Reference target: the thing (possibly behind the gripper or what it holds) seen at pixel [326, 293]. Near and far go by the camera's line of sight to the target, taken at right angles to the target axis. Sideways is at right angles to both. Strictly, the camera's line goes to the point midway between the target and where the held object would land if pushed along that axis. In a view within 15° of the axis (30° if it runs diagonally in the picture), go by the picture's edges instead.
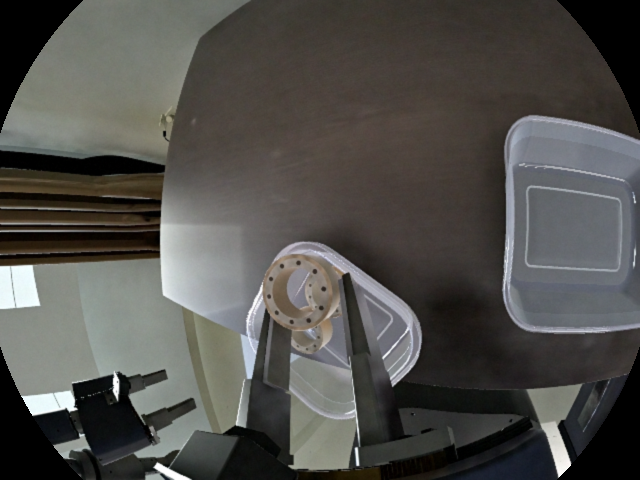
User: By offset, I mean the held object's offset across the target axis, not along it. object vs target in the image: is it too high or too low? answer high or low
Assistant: high
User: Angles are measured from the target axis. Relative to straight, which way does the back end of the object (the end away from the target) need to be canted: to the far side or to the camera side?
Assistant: Far side
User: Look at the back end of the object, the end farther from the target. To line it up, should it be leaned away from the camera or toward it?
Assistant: Away
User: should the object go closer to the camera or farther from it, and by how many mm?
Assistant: farther from the camera, 15.2 mm
